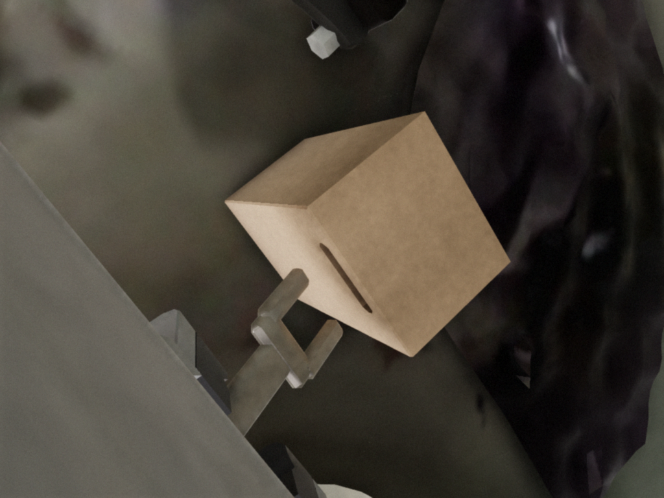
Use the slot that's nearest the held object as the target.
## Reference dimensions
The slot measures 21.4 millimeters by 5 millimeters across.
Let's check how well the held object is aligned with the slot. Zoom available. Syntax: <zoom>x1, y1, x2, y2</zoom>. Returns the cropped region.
<zoom>150, 140, 460, 450</zoom>
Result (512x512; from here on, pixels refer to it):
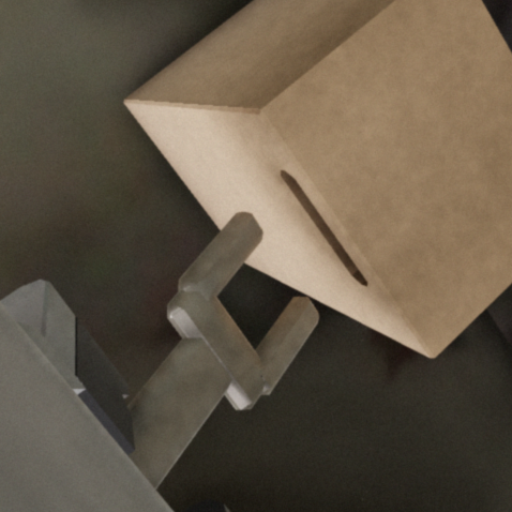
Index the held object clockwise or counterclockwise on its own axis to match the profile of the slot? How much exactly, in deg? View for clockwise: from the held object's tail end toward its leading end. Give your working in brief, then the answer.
Across its leading end, its midline runs from (243, 206) to (318, 317)
Matched to the slot, that would run from (242, 207) to (319, 317)
So it's rolled about 2° clockwise
=> counterclockwise, 2°
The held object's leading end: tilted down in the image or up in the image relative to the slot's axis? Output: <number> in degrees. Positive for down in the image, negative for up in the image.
-9
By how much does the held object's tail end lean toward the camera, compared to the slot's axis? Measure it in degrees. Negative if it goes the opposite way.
+26
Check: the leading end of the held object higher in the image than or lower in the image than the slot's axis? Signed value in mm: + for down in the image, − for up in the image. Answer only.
-0.3
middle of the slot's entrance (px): (324, 229)
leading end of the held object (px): (282, 263)
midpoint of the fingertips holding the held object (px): (109, 466)
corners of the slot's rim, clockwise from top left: (275, 168), (289, 171), (372, 289), (356, 282)
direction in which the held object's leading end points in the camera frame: [0.48, -0.58, 0.66]
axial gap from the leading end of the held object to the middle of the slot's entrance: 7.7 mm
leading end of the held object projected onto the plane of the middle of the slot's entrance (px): (322, 228)
